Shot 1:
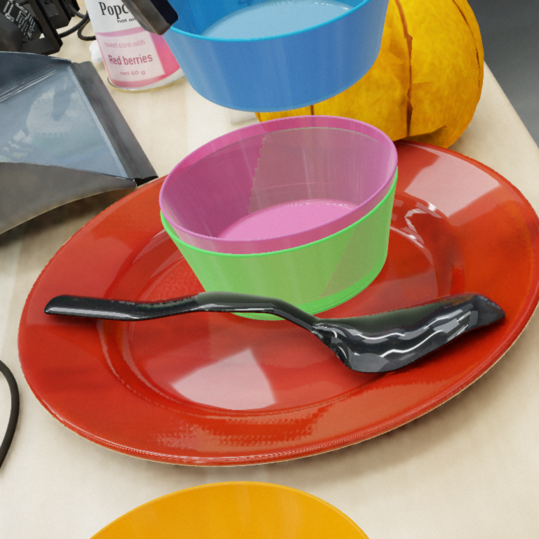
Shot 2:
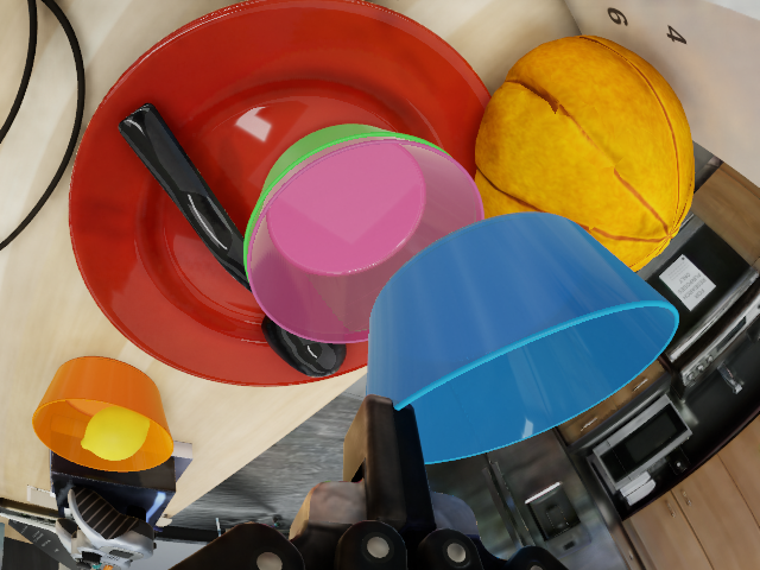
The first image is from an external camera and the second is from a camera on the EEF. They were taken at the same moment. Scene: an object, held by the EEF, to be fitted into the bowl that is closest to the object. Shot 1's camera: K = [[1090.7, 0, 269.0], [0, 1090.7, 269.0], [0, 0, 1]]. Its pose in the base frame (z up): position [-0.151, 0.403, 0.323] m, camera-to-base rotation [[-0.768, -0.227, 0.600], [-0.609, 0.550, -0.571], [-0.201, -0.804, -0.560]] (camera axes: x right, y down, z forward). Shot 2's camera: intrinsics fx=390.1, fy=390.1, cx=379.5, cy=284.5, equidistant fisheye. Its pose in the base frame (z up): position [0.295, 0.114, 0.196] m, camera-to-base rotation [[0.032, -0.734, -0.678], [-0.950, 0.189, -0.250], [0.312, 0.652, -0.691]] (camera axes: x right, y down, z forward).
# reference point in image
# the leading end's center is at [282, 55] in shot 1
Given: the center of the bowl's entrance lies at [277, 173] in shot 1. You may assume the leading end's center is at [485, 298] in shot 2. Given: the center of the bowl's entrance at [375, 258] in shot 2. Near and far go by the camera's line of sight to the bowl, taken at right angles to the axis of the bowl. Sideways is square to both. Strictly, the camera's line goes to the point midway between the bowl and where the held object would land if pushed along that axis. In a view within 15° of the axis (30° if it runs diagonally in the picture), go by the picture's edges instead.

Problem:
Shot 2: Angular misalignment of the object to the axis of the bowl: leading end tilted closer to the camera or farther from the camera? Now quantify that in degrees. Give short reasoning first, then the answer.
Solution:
Leading end at [485, 298]
30 mm back along its center line: [513, 362]
If it were straight, that would be at [523, 354]
The difference has a component of 2.5 px farther from the camera
At about 1.13 px/mm, that's 2.5 / 1.13 = 2.2 mm
Its tail end leans asin(2.2 / 30) = 4° that way, so its leading end points closer to the camera
=> closer, 4°
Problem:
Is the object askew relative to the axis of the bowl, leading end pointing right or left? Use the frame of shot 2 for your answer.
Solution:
right
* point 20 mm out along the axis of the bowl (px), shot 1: [269, 138]
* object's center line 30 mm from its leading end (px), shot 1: [273, 2]
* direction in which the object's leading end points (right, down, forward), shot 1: [0.15, 0.70, 0.69]
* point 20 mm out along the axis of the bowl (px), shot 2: [388, 285]
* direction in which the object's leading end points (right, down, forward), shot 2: [-0.21, -0.77, 0.61]
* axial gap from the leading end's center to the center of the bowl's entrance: 47.4 mm
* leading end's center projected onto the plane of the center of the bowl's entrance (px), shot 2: [437, 232]
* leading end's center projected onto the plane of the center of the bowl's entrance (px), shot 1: [300, 140]
